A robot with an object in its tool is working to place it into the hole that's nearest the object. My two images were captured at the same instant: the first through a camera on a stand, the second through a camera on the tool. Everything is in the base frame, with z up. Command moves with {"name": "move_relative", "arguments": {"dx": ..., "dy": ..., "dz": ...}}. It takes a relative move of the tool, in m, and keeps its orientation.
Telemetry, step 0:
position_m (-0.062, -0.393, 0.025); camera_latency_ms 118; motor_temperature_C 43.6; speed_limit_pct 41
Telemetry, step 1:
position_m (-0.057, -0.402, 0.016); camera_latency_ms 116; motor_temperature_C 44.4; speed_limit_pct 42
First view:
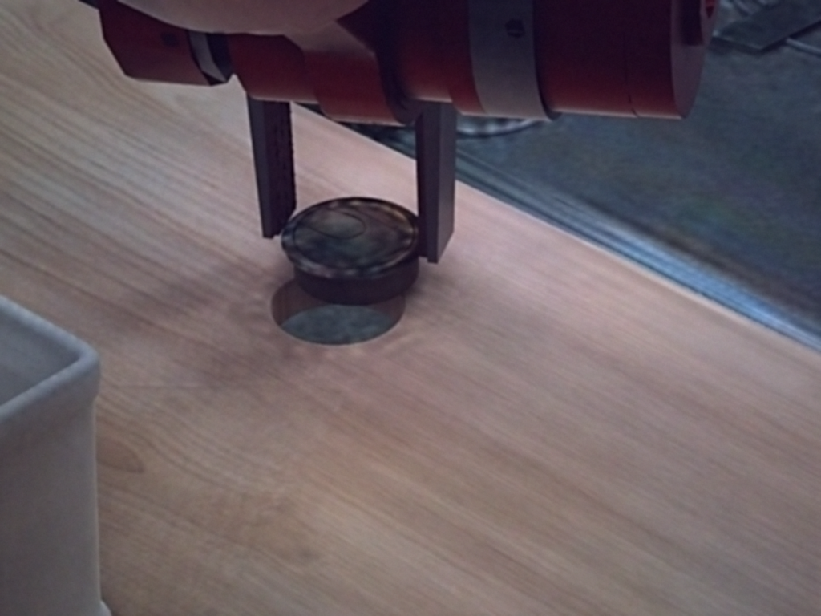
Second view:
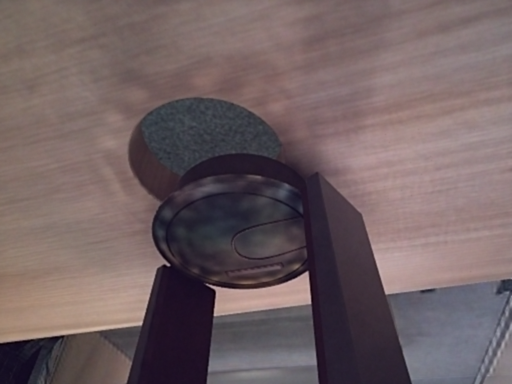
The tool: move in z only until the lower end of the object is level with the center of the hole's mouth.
{"name": "move_relative", "arguments": {"dx": 0.000, "dy": 0.000, "dz": -0.003}}
